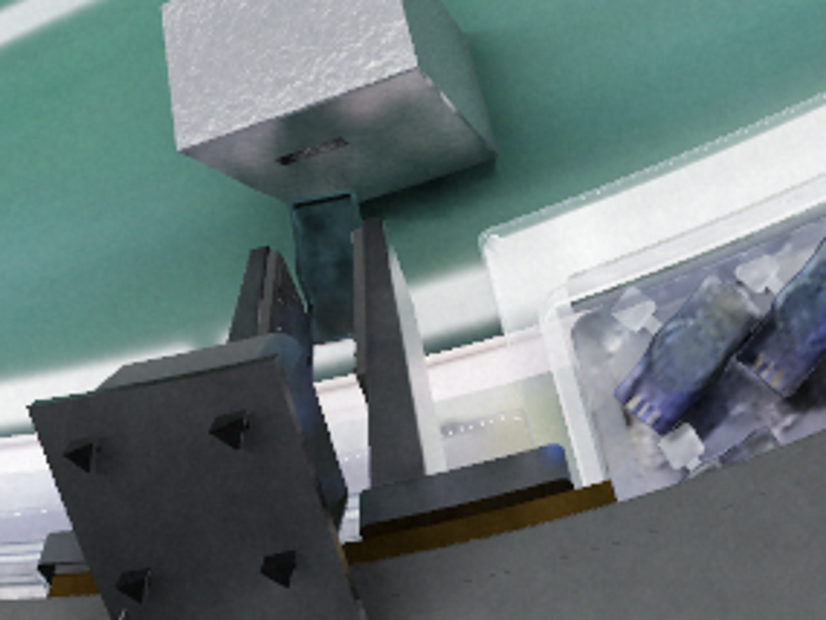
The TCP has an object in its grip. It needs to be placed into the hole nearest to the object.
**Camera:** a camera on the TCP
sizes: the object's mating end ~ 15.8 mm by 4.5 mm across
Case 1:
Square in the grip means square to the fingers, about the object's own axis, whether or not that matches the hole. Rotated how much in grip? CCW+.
-13°
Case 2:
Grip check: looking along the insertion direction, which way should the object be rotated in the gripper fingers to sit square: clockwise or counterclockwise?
Counterclockwise
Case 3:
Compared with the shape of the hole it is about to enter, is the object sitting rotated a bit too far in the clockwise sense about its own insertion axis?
Yes
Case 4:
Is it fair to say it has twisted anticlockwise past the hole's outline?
No
